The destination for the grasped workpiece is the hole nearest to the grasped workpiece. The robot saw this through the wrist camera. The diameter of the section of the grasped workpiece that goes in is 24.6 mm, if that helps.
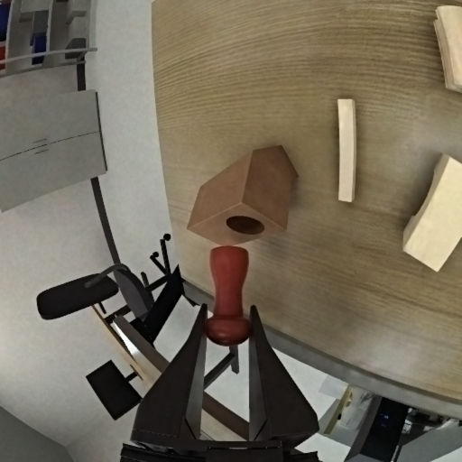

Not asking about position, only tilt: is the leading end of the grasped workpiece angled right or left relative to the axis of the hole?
left
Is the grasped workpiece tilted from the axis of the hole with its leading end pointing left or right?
left
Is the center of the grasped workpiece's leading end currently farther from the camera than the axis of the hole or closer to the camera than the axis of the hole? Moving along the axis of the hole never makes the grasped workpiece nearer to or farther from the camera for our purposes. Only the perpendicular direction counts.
farther
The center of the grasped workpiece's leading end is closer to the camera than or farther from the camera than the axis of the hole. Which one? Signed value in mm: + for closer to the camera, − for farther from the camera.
-2.2
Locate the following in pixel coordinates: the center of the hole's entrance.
(245, 225)
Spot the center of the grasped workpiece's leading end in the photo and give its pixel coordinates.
(229, 251)
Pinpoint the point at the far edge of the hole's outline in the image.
(243, 233)
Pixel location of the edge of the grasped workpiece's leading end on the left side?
(209, 251)
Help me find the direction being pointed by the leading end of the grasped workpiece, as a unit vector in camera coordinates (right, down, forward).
[0.01, -0.92, 0.40]
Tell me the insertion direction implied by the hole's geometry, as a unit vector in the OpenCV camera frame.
[0.20, -0.89, 0.41]
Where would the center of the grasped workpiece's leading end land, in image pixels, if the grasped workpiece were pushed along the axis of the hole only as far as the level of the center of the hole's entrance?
(235, 225)
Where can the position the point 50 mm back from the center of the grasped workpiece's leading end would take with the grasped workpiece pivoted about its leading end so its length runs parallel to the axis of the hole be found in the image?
(211, 331)
